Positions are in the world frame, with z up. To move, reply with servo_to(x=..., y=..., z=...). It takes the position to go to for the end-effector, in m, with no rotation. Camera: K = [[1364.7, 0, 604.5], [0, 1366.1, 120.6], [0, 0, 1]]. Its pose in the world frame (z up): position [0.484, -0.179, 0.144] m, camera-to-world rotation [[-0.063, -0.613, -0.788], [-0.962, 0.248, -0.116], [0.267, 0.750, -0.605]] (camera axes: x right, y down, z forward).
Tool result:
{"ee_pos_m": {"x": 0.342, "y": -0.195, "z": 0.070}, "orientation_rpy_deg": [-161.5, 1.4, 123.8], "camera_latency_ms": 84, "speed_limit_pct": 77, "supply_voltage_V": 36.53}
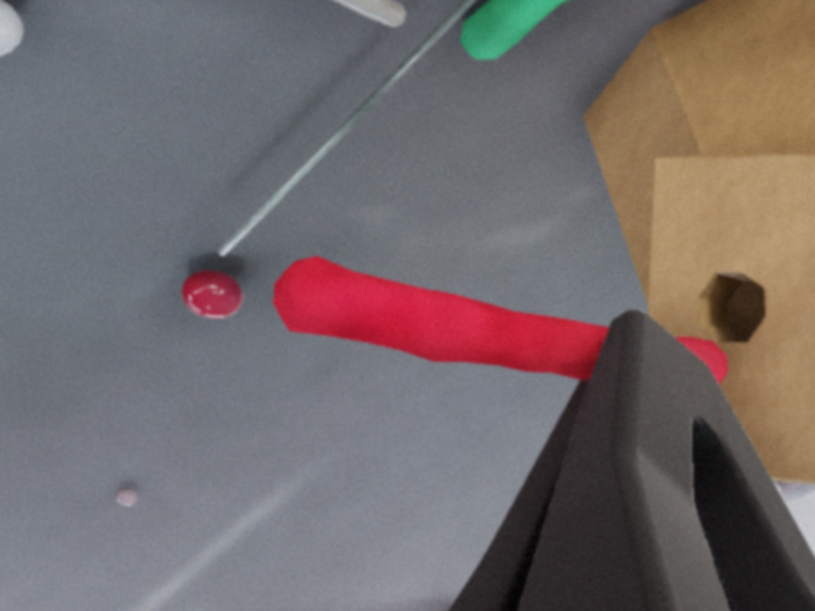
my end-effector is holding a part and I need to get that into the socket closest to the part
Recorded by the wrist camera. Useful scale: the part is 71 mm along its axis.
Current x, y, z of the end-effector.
{"x": 0.342, "y": -0.195, "z": 0.070}
